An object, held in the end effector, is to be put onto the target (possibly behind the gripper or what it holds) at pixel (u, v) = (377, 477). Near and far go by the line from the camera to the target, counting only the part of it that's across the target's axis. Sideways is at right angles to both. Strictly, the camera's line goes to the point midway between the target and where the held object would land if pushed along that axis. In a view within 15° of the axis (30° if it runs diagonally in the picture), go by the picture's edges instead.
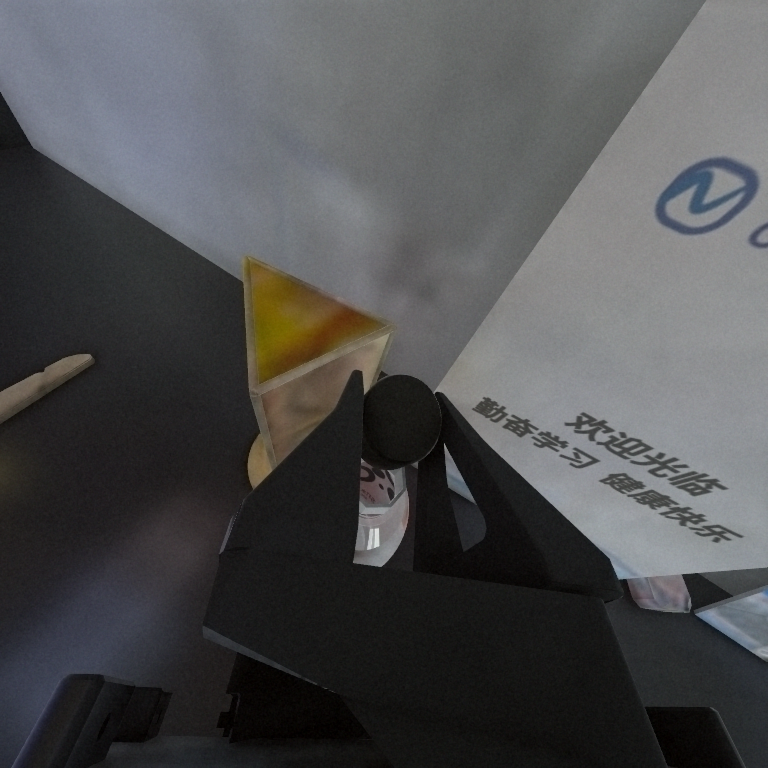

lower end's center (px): [388, 426]
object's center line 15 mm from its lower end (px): [402, 417]
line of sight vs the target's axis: 21°
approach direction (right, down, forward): [-0.23, 0.54, 0.81]
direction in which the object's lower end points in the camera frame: [-0.30, 0.31, 0.90]
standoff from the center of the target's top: 2.71 cm
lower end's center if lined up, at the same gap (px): [392, 454]
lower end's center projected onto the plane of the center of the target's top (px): [374, 452]
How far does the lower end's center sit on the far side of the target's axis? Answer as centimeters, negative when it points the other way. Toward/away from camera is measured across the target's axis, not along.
0.91
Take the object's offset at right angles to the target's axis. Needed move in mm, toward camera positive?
9.1 mm
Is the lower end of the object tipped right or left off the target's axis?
left
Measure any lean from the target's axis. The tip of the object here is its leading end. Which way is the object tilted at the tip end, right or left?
Left
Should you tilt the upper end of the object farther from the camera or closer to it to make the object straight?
farther
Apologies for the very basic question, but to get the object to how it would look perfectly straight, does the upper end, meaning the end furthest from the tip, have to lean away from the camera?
Yes
